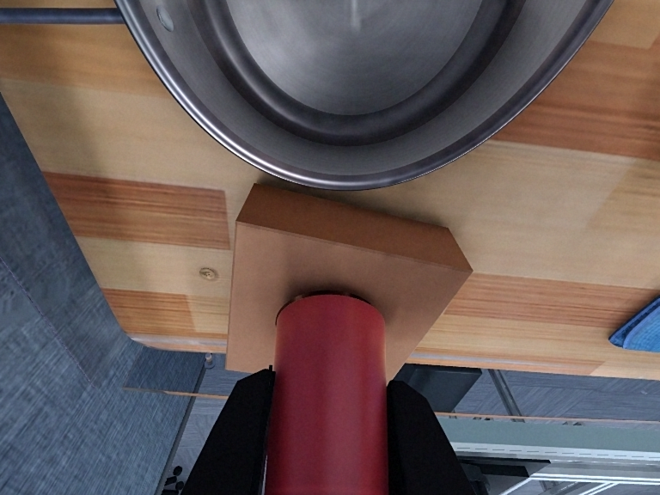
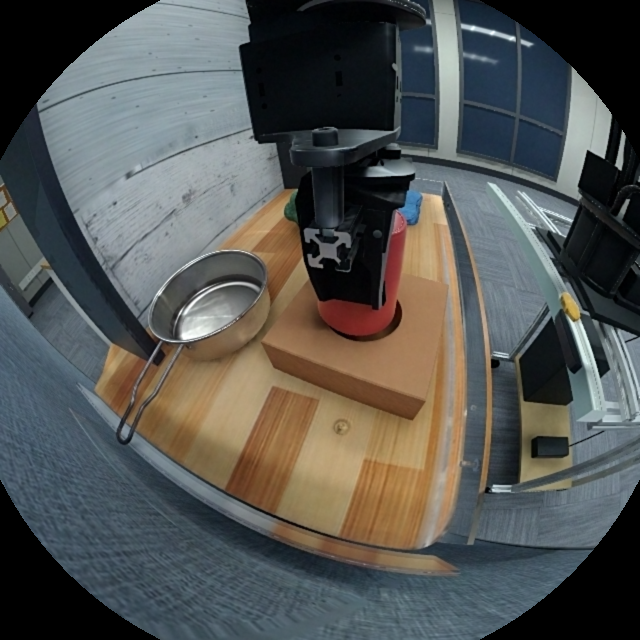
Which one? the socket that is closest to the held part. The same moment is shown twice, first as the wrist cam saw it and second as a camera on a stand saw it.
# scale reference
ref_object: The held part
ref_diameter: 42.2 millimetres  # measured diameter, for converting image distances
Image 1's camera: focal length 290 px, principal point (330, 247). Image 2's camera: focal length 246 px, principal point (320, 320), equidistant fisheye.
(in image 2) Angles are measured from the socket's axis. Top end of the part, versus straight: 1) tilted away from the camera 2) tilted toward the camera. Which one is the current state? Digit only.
2
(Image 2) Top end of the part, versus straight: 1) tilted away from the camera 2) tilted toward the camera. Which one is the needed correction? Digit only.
1
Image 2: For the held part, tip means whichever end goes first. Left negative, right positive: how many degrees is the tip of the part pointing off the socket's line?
-6°
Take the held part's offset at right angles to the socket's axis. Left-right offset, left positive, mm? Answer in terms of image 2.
3.6 mm
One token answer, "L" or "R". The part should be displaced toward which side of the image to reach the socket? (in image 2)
R
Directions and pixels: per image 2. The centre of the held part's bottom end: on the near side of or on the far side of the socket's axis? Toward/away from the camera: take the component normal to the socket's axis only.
far side
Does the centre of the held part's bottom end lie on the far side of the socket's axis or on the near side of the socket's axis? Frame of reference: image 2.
far side
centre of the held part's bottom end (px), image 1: (330, 327)
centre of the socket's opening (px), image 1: (328, 327)
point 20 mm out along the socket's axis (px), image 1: (327, 373)
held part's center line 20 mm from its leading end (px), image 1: (329, 379)
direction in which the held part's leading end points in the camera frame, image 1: [0.02, -0.68, 0.73]
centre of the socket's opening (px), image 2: (363, 309)
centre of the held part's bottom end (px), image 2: (356, 304)
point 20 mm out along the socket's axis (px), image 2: (363, 281)
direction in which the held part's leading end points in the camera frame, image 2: [0.02, 0.63, 0.78]
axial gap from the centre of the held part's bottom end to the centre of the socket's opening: 3.0 mm
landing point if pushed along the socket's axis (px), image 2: (356, 307)
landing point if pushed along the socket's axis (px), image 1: (330, 321)
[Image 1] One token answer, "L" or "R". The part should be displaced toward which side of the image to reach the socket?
L
